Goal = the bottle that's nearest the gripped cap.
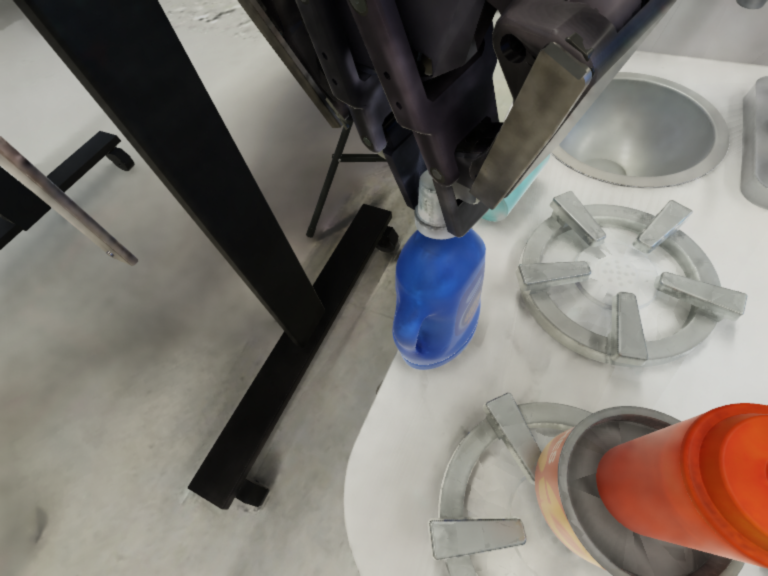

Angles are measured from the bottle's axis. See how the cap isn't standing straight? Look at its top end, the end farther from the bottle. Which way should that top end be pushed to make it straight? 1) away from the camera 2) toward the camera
2
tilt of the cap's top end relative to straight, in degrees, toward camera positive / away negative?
-9°
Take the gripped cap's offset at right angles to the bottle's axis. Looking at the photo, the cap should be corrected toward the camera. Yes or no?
Yes
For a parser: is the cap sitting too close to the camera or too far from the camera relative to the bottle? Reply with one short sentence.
It is too far from the camera.
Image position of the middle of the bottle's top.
(437, 239)
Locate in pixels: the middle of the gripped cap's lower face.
(441, 221)
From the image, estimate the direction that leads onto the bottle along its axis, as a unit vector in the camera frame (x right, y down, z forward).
[0.11, 0.51, 0.85]
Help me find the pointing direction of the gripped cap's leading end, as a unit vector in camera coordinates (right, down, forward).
[0.12, 0.63, 0.77]
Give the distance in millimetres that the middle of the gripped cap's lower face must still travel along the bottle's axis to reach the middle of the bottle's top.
7.0 mm
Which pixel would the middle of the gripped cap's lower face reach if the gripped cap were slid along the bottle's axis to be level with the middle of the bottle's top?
(441, 230)
